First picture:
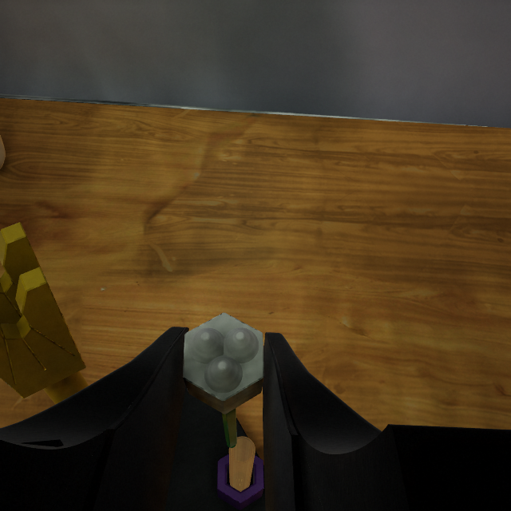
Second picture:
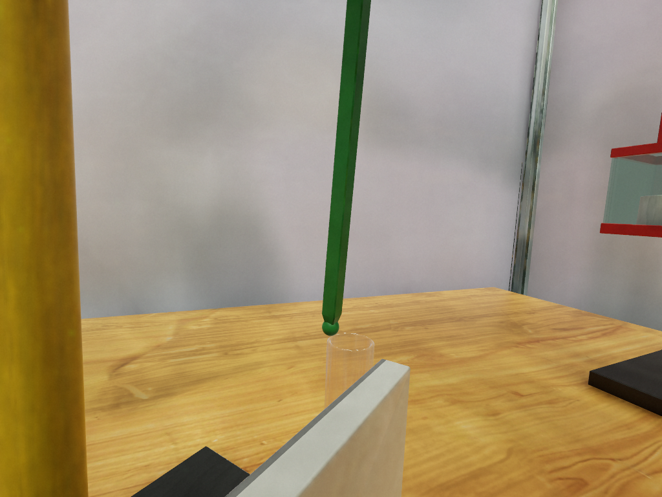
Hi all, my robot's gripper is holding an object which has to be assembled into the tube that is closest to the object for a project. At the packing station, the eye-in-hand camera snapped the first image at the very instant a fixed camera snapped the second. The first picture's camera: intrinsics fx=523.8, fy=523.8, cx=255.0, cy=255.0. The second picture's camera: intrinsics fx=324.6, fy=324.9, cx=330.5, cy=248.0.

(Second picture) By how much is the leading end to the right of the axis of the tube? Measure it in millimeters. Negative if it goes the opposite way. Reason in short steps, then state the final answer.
Leading end at [329, 335], tube at [350, 341]
Gap along the axis ≈ 1.5 mm
Pushed straight in, it lands at [329, 340]
Its miss has a component of 21.1 px to the left
Scale that way ≈ 3.76 px/mm
Offset = 21.1 / 3.76 = 5.6 mm
So: -5.6
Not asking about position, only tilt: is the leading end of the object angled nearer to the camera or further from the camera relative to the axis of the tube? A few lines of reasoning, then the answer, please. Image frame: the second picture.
If it were straight, the object would be seen about 69° from end-on
It's seen about 63° from end-on
Its rear end leans 69 - 63 = 6° nearer to the camera, so its leading end points further from the camera
So: Further
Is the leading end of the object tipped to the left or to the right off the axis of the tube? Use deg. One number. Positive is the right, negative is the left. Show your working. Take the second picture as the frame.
Leading end at [329, 335]
50 mm back along its center line: [347, 137]
If it were straight, that would be at [338, 140]
The difference has a component of 9.1 px to the right
At about 4.16 px/mm, that's 9.1 / 4.16 = 2.2 mm
Its rear end leans asin(2.2 / 50) = 3° that way, so its leading end points to the left
So: -3
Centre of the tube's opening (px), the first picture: [242, 449]
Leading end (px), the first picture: [231, 443]
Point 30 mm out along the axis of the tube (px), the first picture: [243, 431]
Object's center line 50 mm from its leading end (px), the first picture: [229, 424]
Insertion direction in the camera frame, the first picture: [-0.04, 0.56, 0.82]
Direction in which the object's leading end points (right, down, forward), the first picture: [-0.03, 0.47, 0.88]
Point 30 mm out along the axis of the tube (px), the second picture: [356, 228]
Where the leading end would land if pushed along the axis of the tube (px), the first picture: [231, 444]
